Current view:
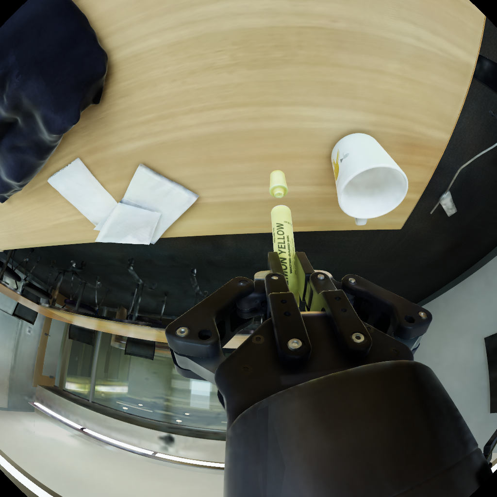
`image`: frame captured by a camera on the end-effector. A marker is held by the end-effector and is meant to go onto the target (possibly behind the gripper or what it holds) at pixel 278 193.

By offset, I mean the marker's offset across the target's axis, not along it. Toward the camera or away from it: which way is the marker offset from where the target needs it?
Away
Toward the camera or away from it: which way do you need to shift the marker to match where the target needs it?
Toward
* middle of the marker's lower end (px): [280, 211]
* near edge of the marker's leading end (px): [280, 204]
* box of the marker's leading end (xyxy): [270, 204, 290, 217]
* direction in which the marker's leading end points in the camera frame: [0.01, -0.84, 0.55]
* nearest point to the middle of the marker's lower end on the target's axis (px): [280, 209]
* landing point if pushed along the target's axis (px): [279, 195]
